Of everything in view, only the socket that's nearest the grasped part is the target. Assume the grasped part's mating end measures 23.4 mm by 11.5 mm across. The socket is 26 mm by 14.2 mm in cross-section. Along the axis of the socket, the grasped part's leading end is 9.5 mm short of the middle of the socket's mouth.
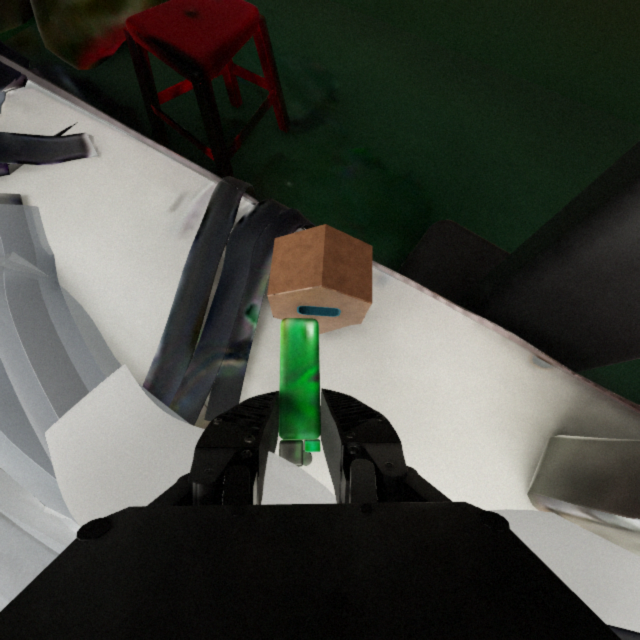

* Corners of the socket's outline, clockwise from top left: (298, 305), (339, 308), (337, 316), (298, 313)
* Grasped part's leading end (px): (299, 319)
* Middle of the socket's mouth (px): (318, 311)
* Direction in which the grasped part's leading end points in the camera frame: [0.00, -0.96, 0.28]

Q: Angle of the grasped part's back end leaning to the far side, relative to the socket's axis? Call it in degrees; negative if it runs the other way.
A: 4

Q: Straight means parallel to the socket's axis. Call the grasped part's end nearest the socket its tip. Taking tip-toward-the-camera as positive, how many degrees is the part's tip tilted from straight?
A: 4 degrees

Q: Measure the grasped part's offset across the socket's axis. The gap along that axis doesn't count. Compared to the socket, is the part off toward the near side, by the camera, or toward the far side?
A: Toward the near side, 9 mm.

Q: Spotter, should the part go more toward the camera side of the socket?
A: No
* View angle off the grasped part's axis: 74°

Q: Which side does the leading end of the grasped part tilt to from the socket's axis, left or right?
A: Left
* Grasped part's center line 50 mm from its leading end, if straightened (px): (292, 404)
